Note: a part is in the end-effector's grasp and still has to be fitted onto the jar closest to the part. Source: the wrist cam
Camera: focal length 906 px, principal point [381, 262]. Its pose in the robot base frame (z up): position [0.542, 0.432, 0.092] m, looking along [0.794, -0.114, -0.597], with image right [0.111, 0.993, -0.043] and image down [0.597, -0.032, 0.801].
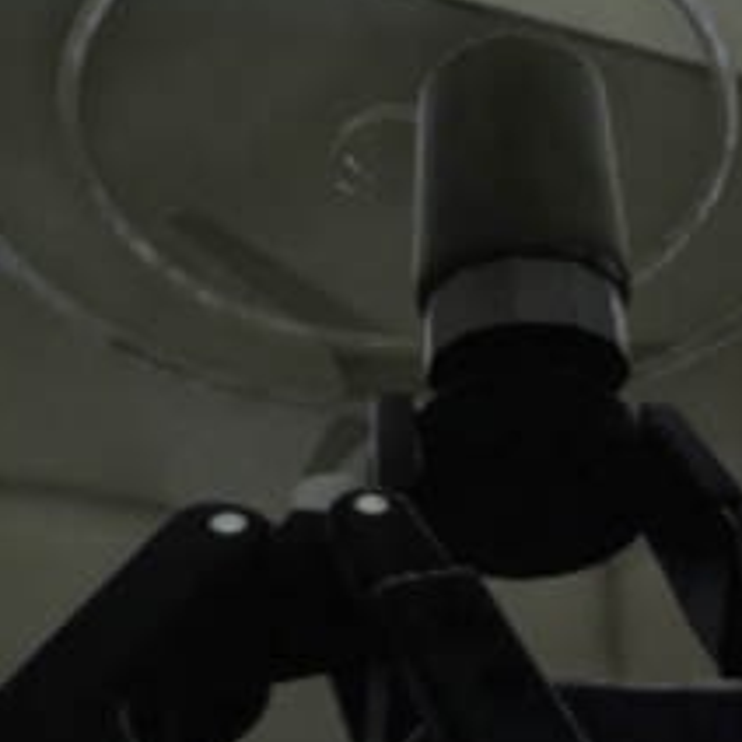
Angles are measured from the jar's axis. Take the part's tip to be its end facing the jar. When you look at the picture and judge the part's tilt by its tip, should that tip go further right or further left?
The tip should go further right.
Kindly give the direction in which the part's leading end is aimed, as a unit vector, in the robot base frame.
[0.20, -0.05, -0.98]
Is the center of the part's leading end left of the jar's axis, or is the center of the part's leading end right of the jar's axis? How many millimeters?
left, 2.0 mm
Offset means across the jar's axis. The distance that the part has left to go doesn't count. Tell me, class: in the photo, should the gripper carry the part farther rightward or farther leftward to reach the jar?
It should carry it farther rightward.
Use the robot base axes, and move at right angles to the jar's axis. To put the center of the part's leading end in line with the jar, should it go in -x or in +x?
-x
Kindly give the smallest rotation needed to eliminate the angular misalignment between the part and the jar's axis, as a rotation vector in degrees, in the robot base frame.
[3, 12, 0]
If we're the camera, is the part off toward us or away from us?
away from us
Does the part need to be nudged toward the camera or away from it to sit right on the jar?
Toward it
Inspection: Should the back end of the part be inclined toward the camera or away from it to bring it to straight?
The back end should be inclined 11° away from the camera.
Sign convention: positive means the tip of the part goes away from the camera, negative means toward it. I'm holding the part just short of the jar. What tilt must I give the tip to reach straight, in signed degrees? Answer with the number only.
-11
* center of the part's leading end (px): [518, 439]
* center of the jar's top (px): [526, 376]
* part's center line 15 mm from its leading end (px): [527, 509]
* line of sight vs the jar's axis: 60°
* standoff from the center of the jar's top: 7.9 mm
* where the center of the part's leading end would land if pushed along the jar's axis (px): [516, 402]
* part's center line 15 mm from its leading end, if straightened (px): [523, 517]
